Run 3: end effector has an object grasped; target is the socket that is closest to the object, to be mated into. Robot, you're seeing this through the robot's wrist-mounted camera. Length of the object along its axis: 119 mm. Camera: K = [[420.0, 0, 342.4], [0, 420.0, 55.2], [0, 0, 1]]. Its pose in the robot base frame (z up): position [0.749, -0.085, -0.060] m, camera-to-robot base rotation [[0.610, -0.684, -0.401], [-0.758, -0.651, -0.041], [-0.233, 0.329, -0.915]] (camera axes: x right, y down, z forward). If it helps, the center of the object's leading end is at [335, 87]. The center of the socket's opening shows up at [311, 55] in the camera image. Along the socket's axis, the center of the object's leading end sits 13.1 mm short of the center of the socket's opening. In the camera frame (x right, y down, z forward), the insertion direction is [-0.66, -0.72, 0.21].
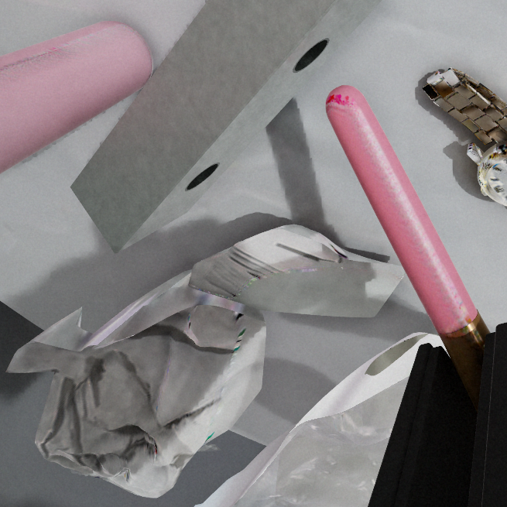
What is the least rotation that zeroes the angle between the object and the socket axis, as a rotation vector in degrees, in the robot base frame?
[7, 3, 11]
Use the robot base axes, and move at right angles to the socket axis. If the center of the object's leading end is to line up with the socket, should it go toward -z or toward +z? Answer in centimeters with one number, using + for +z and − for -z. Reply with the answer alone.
-0.19
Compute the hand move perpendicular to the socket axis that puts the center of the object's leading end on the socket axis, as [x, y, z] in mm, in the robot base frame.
[0.1, -0.5, -1.9]
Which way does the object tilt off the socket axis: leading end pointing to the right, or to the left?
Right
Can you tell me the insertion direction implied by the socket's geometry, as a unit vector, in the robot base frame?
[0.00, 0.96, -0.28]
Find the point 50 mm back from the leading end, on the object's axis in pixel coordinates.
[420, 246]
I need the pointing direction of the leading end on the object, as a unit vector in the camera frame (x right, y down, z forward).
[-0.47, -0.85, 0.24]
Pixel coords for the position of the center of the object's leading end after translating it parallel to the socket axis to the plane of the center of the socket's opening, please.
[307, 56]
